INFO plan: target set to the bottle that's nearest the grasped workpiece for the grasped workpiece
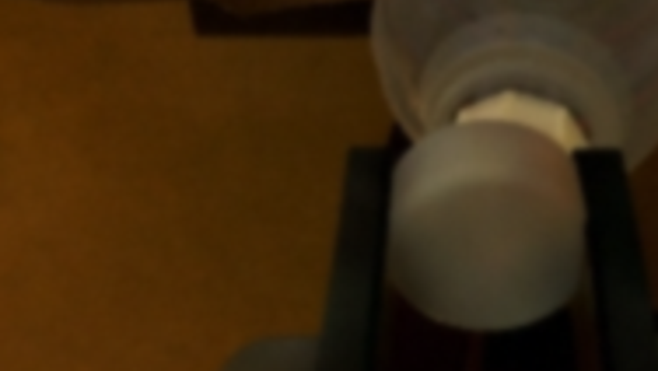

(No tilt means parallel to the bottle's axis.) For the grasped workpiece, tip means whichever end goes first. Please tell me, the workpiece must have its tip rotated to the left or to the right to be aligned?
To the right.
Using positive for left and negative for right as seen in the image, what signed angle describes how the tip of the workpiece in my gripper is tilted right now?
8°
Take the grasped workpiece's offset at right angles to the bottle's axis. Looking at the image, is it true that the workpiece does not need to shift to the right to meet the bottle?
No
